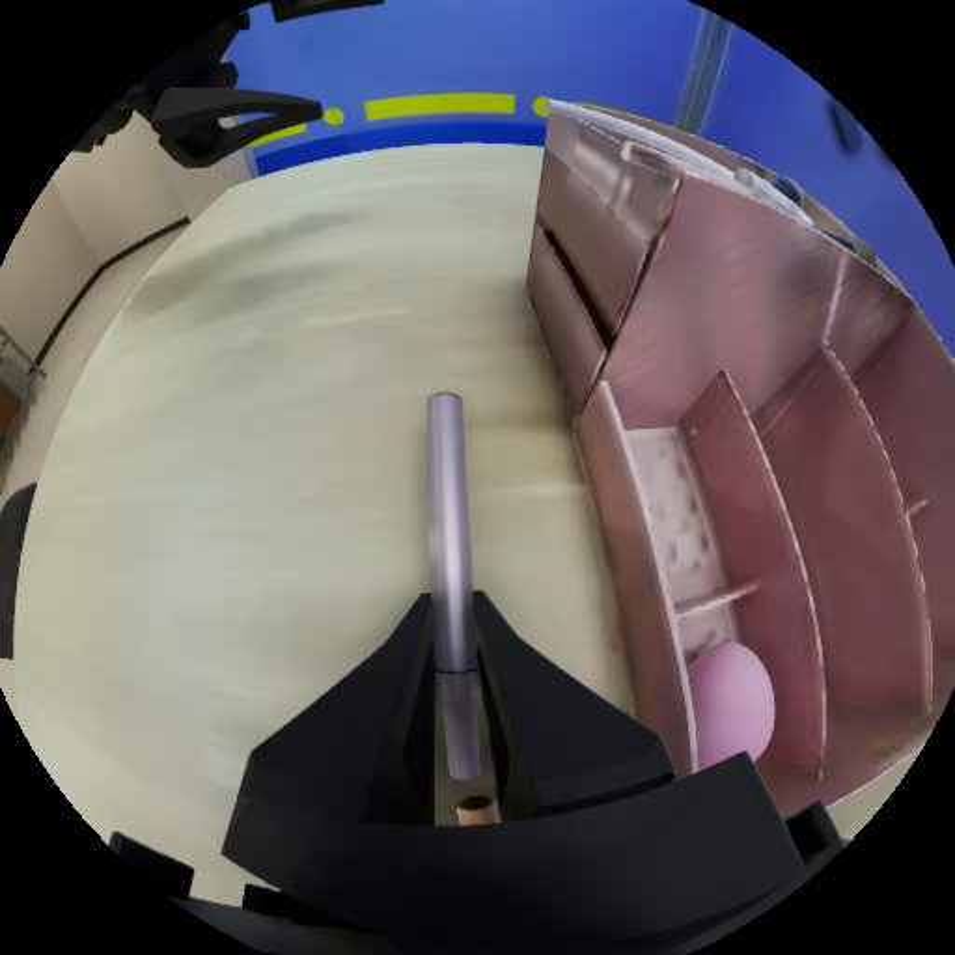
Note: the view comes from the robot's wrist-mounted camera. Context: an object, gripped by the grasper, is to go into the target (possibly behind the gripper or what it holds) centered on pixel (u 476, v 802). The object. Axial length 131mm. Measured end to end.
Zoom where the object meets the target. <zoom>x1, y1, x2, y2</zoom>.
<zoom>390, 670, 580, 860</zoom>
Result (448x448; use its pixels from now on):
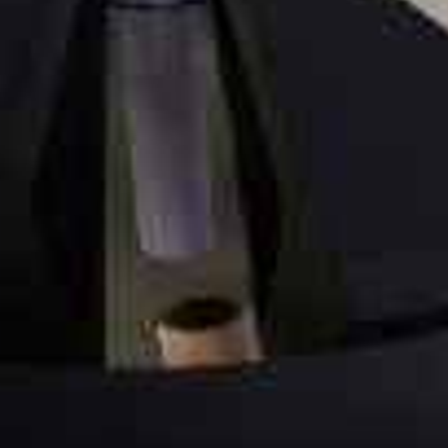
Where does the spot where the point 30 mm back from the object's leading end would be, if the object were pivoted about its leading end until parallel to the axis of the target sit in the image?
(146, 48)
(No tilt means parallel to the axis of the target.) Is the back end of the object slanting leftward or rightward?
It slants rightward.
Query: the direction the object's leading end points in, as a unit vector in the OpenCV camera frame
[0.07, 0.94, -0.34]
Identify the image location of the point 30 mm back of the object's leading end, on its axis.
(161, 50)
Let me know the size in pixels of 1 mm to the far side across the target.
2.9
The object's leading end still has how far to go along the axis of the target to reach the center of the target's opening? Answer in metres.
0.0138 m
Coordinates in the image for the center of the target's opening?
(203, 313)
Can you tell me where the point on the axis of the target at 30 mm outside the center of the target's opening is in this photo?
(173, 134)
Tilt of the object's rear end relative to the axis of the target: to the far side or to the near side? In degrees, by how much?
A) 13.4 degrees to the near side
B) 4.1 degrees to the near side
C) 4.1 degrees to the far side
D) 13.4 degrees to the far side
B
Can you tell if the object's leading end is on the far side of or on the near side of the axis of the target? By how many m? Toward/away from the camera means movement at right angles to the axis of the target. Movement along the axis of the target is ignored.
Near side, 0.0031 m
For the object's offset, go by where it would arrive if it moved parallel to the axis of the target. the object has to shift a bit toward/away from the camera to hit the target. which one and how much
away, 3.1 mm
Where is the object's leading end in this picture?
(177, 244)
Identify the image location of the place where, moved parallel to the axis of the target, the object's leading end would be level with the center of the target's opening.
(191, 323)
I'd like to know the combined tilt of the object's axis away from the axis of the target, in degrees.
5.6 degrees
